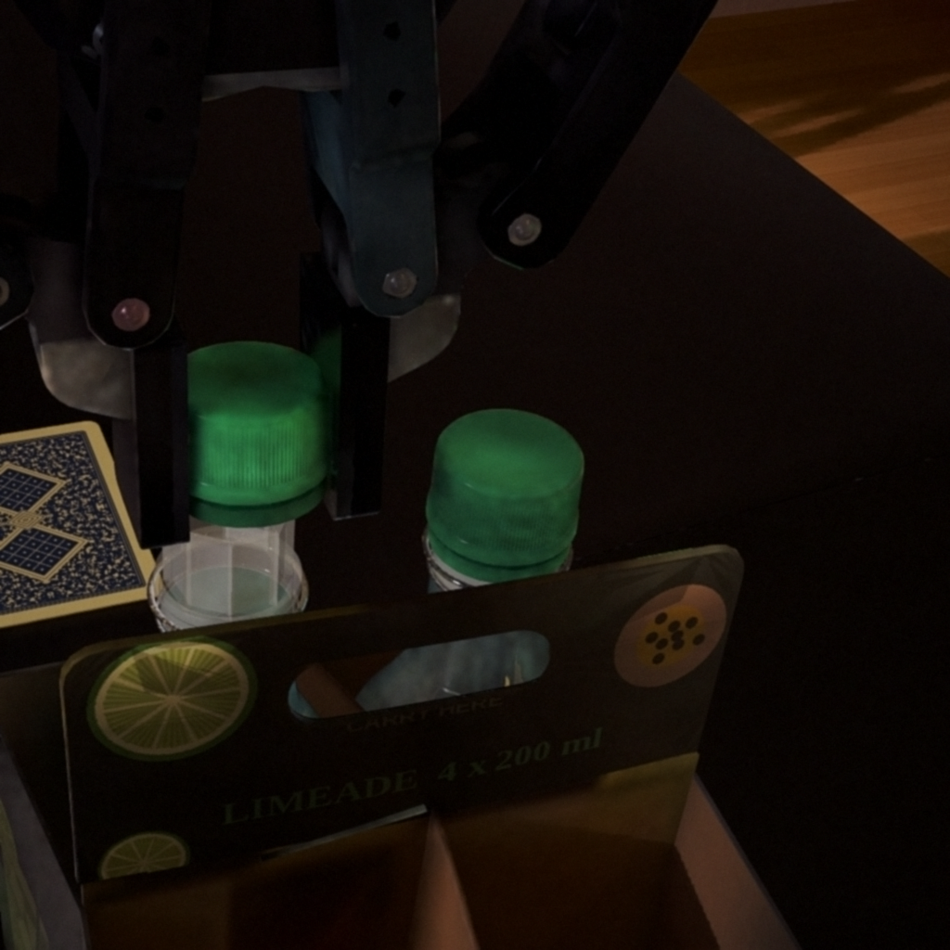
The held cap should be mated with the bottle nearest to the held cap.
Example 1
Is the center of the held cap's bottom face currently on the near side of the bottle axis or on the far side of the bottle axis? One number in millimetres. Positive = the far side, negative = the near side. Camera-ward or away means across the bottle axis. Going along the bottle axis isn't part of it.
-0.8
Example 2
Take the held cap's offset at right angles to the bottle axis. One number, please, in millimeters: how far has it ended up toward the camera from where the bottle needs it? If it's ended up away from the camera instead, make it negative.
+0.8 mm
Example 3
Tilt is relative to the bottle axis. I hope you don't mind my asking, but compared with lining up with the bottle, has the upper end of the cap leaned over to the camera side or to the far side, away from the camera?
Far side
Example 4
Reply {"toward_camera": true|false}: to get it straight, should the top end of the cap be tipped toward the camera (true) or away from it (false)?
{"toward_camera": true}
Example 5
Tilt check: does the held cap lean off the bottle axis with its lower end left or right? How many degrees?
2° right
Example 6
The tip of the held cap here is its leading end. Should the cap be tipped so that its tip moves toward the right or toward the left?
Its tip should move toward the left.
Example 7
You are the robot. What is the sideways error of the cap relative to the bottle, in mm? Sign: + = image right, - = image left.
+2.9 mm
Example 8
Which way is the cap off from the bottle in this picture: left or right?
right
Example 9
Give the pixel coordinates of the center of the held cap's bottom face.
x=248, y=483
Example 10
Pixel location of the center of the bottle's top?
x=229, y=504
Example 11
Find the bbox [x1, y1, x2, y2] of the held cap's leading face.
[167, 441, 328, 529]
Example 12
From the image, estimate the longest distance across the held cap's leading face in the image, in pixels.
160
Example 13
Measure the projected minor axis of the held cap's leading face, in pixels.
87
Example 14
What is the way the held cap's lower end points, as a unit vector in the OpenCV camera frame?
[-0.05, 0.84, 0.54]
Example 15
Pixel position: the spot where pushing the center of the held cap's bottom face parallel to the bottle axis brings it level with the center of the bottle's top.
x=247, y=508
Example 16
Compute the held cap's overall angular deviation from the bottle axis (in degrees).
5
